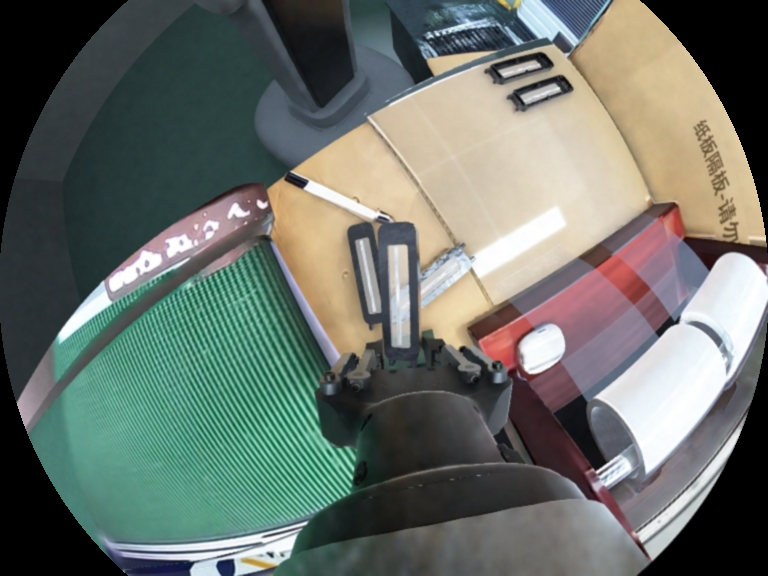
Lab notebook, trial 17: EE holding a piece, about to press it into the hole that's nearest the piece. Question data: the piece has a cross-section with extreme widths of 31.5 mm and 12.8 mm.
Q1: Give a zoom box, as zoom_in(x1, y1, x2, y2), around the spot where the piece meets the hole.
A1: zoom_in(290, 230, 490, 430)
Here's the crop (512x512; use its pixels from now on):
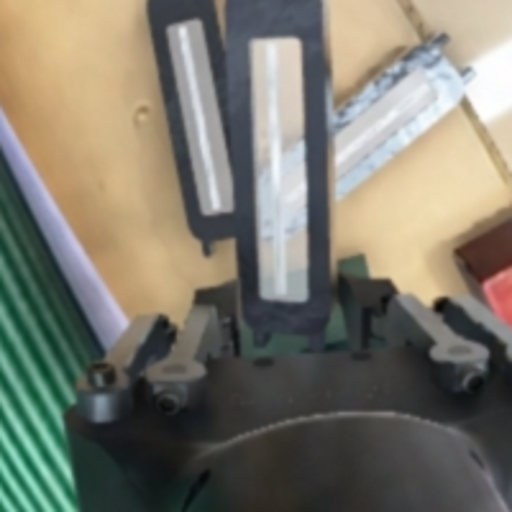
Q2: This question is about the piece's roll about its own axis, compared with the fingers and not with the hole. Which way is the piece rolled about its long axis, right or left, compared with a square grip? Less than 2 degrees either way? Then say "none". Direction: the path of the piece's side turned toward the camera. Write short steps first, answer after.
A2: Across its leading end, its midline runs from (256, 343) to (324, 348)
Square in the fingers, that would run from (254, 347) to (324, 343)
So it's rolled about 18° left
Answer: left
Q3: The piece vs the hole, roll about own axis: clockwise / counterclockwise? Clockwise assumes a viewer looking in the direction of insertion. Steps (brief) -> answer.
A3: Across its leading end, its midline runs from (256, 343) to (324, 348)
Matched to the hole, that would run from (255, 345) to (324, 345)
So it's rolled about 11° clockwise
Answer: clockwise
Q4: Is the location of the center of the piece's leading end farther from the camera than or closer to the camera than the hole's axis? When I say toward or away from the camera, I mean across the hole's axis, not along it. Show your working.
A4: Leading end at (289, 345), hole at (307, 356)
Gap along the axis ≈ 3.9 mm
Pushed straight in, it lands at (292, 355)
Its miss has a component of 5.6 px farther from the camera
Scale that way ≈ 1.2 px/mm
Offset = 5.6 / 1.2 = 4.7 mm
Answer: farther
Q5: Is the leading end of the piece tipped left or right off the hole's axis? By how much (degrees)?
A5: left, 14 degrees
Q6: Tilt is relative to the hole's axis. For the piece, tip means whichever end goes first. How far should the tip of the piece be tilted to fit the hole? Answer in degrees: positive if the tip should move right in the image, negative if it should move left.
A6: +14°
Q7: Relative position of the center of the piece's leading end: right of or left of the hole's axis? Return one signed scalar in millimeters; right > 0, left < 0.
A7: -4.7
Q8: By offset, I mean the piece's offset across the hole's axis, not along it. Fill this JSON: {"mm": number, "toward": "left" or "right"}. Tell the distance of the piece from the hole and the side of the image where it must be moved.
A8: {"mm": 4.7, "toward": "right"}
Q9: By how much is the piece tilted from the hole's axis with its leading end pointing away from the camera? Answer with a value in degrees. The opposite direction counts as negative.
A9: 2
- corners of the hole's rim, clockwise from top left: (262, 358), (353, 337), (355, 355), (259, 376)
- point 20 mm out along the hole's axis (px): (292, 305)
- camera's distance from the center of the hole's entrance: 23.7 cm
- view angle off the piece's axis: 65 degrees
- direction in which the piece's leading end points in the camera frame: [0.05, 0.99, 0.15]
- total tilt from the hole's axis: 14 degrees
